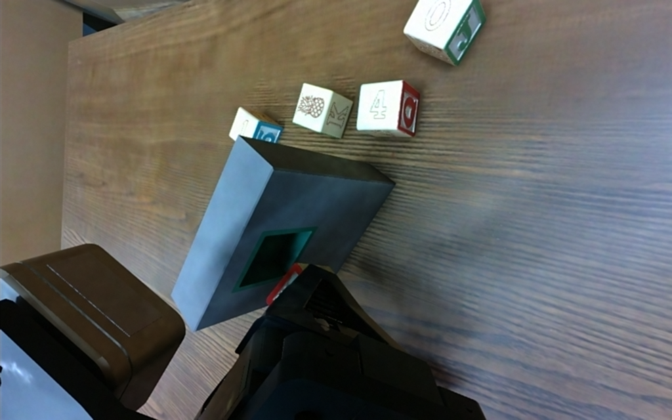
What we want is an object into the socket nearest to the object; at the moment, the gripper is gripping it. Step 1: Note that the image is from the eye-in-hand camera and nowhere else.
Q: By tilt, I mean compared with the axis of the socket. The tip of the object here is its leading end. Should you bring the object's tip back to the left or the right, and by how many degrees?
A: The left, 6°
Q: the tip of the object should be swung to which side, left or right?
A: left
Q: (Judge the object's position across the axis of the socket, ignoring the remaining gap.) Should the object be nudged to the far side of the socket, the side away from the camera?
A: No
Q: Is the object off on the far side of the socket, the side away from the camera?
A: Yes
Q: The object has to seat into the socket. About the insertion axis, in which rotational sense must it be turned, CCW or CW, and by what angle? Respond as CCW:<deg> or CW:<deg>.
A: CCW:10
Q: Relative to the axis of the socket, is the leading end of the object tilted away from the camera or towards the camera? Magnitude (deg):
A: 6° away
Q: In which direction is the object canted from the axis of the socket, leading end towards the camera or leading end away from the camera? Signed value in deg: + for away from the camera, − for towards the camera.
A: 6
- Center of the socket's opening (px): [277, 257]
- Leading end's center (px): [298, 281]
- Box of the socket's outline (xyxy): [238, 231, 312, 287]
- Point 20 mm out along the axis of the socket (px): [299, 283]
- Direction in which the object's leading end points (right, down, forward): [-0.57, -0.61, 0.56]
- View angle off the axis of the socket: 62°
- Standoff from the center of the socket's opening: 0.0121 m
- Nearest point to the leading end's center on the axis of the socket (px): [290, 272]
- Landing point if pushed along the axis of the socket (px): [286, 267]
